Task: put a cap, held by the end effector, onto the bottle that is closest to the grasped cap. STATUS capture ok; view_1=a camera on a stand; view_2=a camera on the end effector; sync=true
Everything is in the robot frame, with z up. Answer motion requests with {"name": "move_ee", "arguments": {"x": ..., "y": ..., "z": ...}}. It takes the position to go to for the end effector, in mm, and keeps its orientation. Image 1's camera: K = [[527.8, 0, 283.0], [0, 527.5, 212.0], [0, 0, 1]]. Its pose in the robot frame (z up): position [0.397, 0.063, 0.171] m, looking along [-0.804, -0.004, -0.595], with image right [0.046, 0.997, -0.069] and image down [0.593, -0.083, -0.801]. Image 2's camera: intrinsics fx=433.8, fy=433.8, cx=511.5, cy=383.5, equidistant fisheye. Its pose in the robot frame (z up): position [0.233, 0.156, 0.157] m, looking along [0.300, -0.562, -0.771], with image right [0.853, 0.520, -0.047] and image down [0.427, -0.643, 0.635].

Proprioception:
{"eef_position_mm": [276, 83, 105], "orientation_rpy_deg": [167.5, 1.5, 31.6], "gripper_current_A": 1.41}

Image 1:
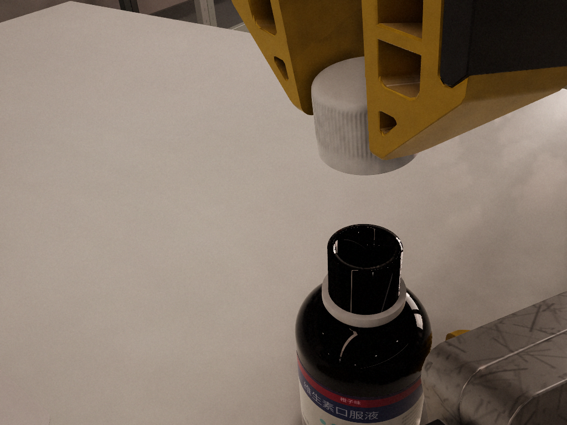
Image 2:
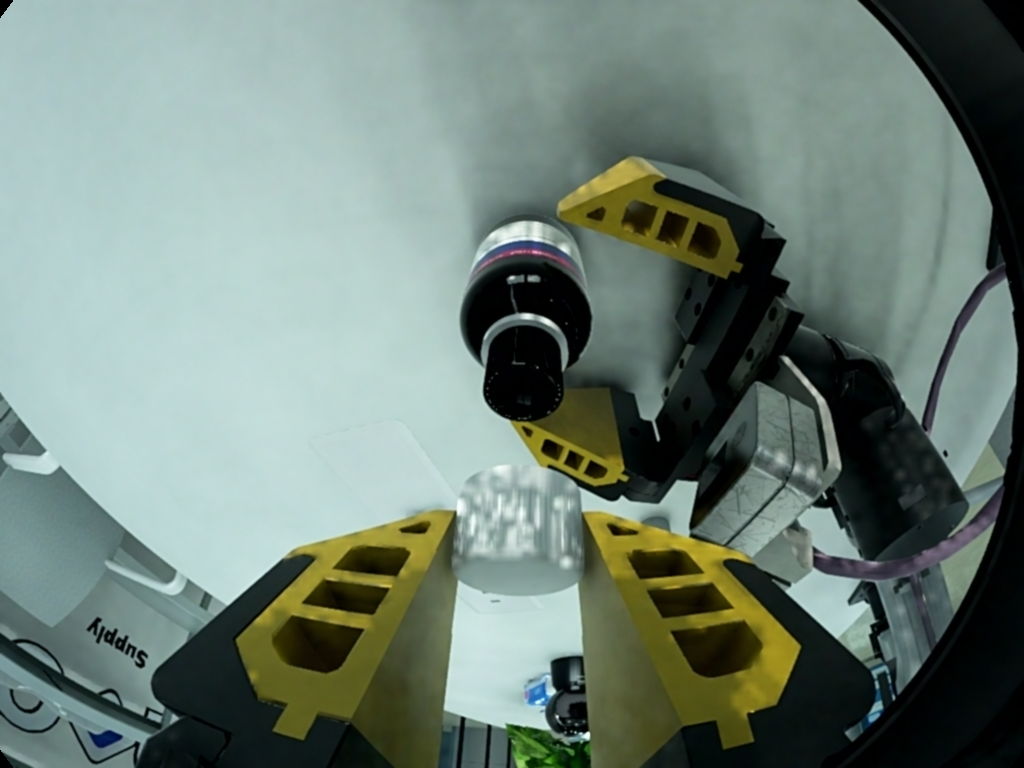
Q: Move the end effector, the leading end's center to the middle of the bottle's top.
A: {"name": "move_ee", "arguments": {"x": 276, "y": 83, "z": 69}}
